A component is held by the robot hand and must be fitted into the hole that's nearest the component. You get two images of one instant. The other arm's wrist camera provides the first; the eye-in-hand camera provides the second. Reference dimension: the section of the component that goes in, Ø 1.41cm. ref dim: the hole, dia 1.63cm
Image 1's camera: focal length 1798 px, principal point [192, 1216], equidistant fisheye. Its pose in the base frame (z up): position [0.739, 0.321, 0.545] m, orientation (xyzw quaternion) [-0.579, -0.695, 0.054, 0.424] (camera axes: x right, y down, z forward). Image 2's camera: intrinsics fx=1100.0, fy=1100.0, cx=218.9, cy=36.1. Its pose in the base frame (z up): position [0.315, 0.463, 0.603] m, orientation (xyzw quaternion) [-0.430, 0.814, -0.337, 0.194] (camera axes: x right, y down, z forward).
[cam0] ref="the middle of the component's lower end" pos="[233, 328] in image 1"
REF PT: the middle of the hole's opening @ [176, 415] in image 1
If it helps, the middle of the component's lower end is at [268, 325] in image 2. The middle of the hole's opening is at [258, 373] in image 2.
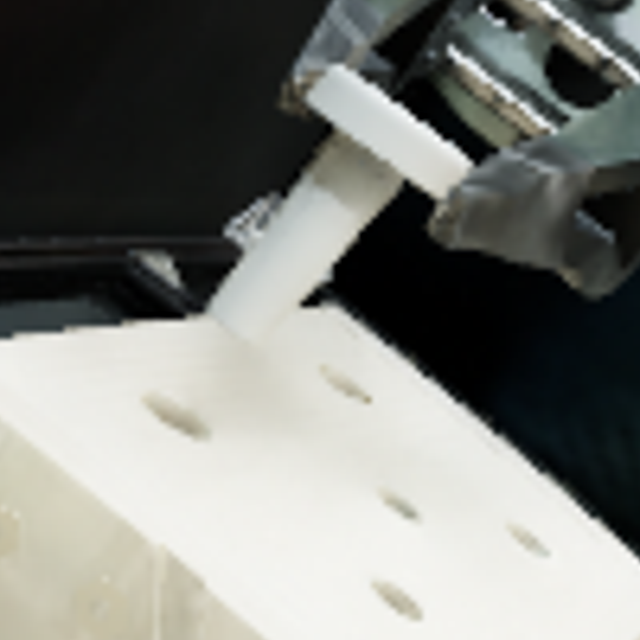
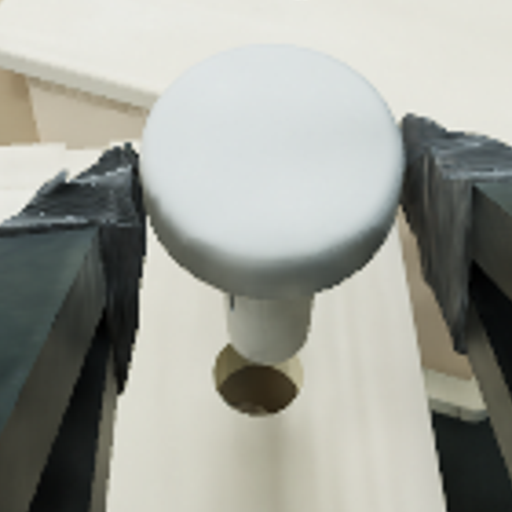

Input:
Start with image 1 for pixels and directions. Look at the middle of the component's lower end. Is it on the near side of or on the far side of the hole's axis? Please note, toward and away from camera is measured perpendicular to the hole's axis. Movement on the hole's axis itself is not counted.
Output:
Far side
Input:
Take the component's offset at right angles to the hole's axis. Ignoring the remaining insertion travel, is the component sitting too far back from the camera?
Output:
Yes.
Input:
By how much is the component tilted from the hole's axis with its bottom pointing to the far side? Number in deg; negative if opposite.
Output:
-7
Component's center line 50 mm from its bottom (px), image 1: [387, 134]
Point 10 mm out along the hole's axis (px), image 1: [202, 377]
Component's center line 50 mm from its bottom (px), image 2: [271, 166]
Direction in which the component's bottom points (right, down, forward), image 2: [0.03, 0.62, 0.78]
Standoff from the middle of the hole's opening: 21 mm
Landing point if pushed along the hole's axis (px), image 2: [267, 388]
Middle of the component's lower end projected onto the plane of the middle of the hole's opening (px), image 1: [177, 409]
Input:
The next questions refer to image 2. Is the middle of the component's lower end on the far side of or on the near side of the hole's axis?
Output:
Near side
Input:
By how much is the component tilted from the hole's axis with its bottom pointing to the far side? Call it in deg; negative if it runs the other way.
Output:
7
